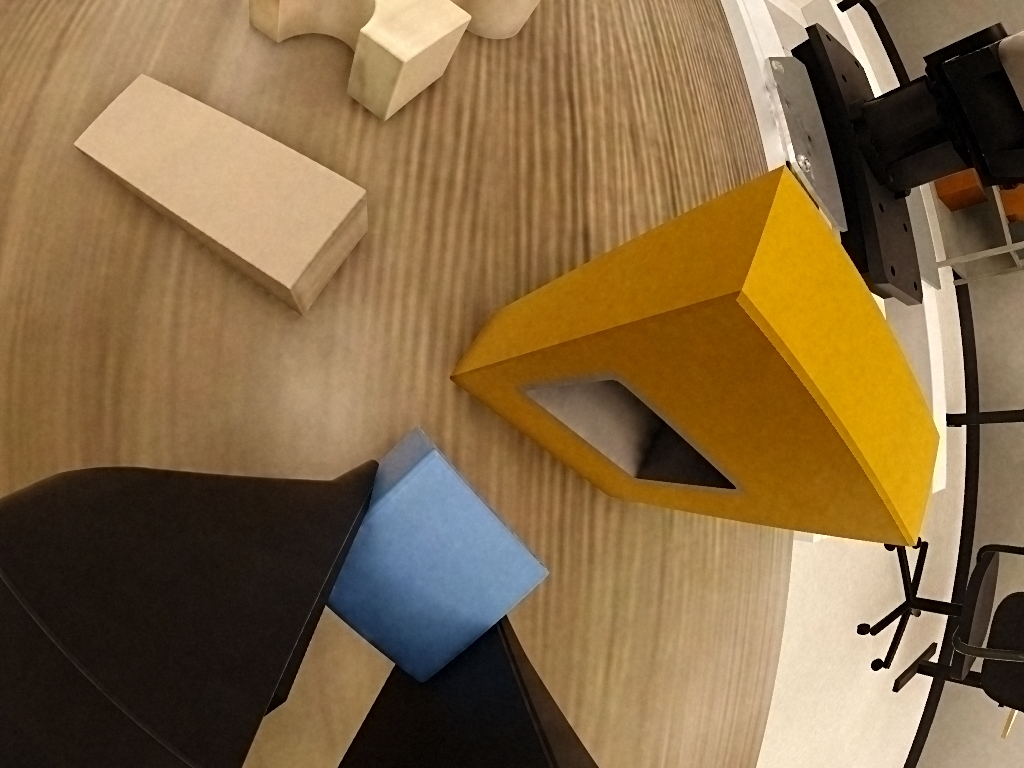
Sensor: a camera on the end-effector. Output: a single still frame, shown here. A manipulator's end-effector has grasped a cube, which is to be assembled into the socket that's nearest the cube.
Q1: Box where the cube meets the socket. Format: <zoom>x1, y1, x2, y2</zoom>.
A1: <zoom>190, 80, 800, 690</zoom>
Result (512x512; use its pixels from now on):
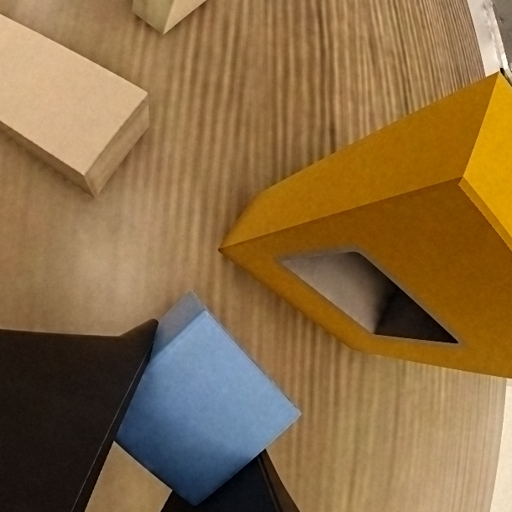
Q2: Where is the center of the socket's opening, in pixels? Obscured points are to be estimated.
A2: (367, 301)
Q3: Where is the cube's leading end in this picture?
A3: (242, 347)
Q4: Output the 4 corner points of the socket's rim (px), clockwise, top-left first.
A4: (278, 261), (357, 250), (462, 345), (372, 333)
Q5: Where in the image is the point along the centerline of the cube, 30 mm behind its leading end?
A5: (142, 434)
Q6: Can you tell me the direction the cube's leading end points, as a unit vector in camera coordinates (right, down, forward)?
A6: [0.74, -0.65, 0.19]
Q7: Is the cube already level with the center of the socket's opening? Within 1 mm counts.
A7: No
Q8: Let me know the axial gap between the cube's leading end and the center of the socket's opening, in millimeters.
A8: 24 mm
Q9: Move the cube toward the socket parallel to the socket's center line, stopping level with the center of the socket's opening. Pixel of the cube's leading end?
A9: (296, 258)
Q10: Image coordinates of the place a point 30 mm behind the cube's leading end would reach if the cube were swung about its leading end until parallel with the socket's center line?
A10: (170, 461)
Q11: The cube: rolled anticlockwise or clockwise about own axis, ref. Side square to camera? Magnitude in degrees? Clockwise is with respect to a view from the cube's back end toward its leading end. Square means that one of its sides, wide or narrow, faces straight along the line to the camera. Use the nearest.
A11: Clockwise, 19°
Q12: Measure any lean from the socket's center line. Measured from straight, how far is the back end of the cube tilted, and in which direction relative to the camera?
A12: 3°, away from the camera
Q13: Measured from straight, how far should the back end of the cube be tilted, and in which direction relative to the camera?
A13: 3°, toward the camera
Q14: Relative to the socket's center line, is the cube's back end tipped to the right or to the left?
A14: Left
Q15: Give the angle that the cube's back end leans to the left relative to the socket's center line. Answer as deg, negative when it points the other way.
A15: 17
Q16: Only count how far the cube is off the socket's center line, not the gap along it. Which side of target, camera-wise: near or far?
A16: Near.
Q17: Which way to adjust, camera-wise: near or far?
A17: Far.
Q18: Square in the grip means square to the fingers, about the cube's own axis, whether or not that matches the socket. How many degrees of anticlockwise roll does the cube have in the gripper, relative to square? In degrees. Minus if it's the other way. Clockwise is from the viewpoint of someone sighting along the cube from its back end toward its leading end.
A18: -1
